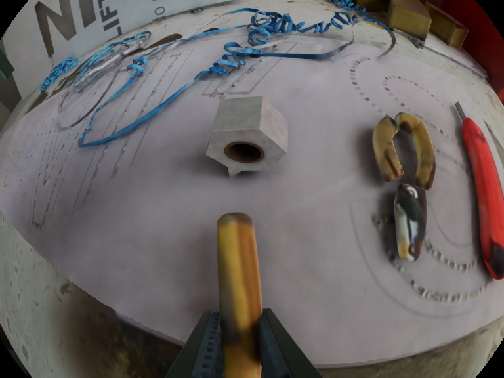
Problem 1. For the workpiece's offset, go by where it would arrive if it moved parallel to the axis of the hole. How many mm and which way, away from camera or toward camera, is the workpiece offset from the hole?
2.5 mm toward the camera.
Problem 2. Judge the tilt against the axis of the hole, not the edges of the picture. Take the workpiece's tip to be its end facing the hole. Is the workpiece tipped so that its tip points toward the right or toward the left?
Its tip points toward the left.
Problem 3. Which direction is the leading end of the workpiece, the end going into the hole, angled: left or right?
left
